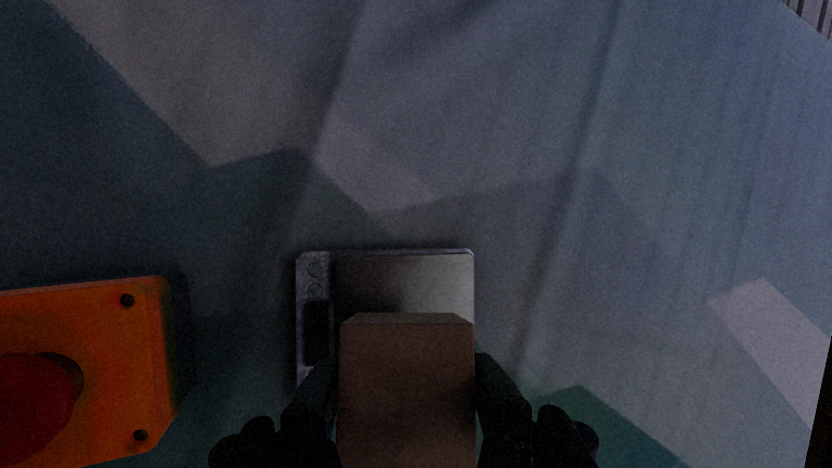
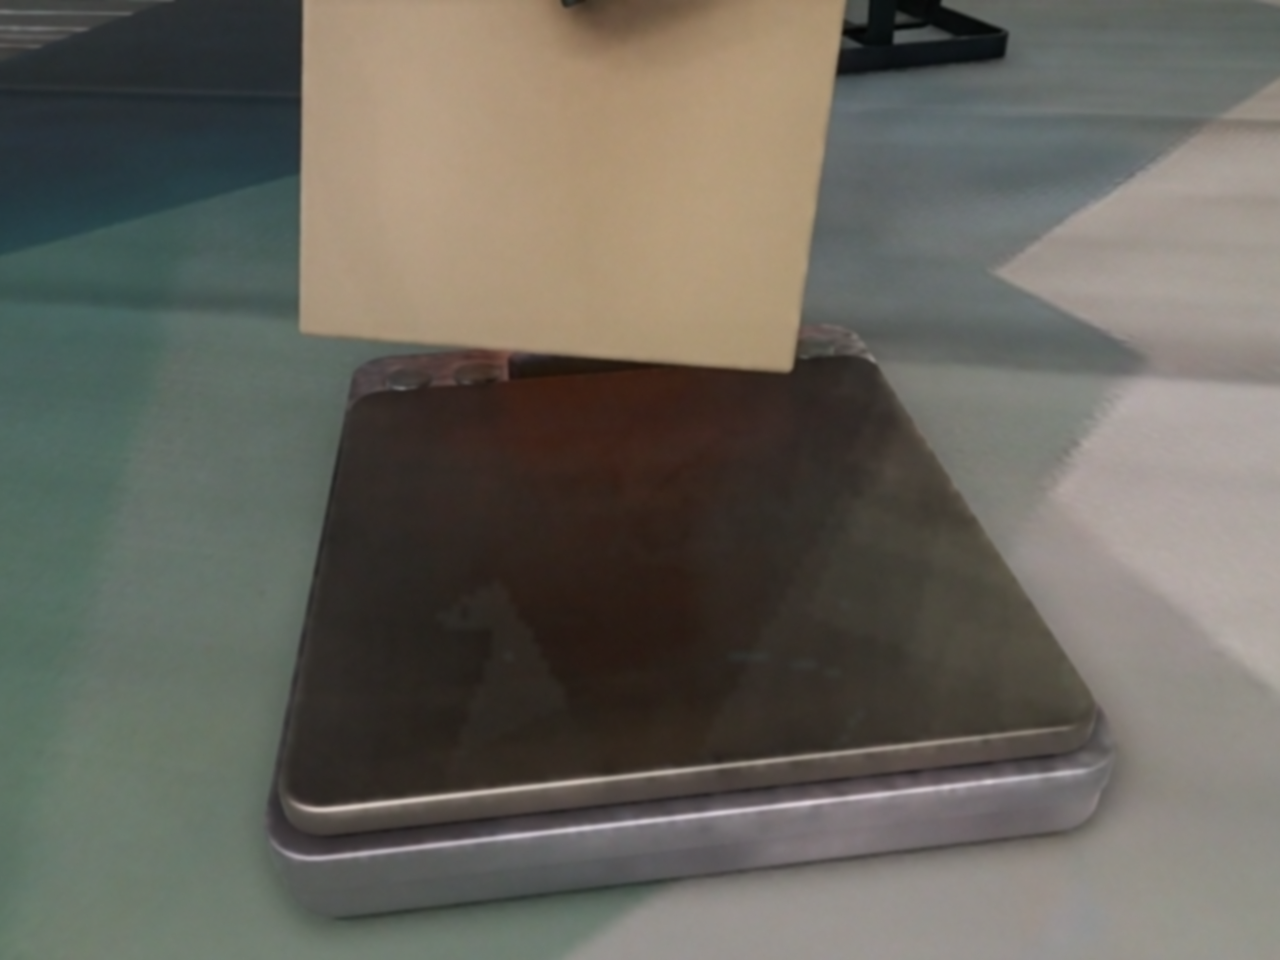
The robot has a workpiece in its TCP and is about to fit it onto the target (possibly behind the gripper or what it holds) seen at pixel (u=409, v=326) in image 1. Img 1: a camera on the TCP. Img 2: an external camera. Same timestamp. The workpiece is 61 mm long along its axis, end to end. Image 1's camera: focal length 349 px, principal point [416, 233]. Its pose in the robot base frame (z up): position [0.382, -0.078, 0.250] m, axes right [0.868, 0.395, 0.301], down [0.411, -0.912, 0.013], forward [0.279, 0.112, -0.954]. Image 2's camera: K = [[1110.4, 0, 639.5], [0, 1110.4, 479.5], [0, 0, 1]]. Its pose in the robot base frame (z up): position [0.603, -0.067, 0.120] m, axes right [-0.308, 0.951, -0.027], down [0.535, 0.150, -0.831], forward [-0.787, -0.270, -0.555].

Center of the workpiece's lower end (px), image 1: [405, 363]
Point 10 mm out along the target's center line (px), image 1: [413, 330]
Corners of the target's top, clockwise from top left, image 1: [333, 256], [475, 252], [475, 388], [334, 411]
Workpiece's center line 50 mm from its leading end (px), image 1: [406, 388]
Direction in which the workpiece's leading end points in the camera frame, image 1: [-0.04, 0.14, 0.99]
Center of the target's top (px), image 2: [650, 520]
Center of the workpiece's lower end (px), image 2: [548, 314]
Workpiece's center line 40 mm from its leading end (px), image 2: [570, 21]
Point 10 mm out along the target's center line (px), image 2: [649, 466]
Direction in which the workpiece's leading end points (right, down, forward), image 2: [-0.10, 0.95, 0.30]
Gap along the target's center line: 31 mm
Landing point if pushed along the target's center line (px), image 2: [562, 487]
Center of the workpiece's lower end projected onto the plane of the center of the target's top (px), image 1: [393, 347]
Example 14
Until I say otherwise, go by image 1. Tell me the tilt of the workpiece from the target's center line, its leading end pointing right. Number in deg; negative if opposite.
+15
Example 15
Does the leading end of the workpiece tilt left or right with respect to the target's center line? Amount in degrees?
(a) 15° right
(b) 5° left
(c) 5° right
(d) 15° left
a
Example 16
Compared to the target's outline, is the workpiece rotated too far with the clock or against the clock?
with
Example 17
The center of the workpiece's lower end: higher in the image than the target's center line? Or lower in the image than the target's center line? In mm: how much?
Lower, 13 mm
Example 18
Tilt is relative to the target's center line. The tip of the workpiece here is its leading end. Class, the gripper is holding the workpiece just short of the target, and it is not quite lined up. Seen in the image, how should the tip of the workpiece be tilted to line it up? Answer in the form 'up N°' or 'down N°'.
up 9°
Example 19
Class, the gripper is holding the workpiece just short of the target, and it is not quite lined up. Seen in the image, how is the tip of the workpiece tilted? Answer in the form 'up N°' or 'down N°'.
down 9°
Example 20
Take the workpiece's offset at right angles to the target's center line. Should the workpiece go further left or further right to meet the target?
right
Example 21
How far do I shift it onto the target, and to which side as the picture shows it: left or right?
11 mm to the right
